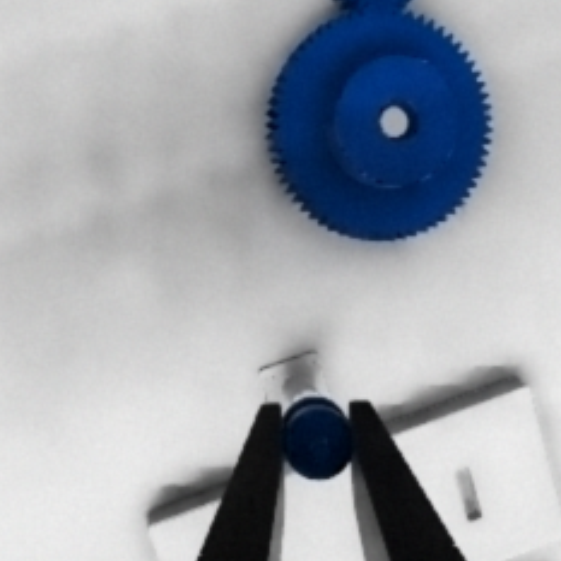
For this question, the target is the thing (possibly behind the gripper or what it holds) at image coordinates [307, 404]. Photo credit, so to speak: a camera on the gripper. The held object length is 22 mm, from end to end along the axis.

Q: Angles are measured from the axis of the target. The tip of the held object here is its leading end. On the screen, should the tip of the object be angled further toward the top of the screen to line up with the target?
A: Yes
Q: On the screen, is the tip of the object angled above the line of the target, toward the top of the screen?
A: No
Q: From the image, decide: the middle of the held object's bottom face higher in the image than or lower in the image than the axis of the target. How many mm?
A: Higher, 3.7 mm
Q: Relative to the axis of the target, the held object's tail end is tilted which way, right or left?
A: Left
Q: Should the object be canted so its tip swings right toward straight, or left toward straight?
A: Left
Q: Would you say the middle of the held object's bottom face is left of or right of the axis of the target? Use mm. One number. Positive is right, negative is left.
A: -5.4
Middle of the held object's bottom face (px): (314, 430)
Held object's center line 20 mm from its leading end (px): (321, 450)
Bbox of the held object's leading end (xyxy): [279, 395, 348, 465]
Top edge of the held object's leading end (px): (314, 395)
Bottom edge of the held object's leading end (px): (314, 465)
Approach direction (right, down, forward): [-0.18, -0.09, 0.98]
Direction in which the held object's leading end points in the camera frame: [-0.02, 0.06, 1.00]
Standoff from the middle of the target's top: 31.4 mm
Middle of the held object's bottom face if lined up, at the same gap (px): (338, 445)
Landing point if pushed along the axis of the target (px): (287, 391)
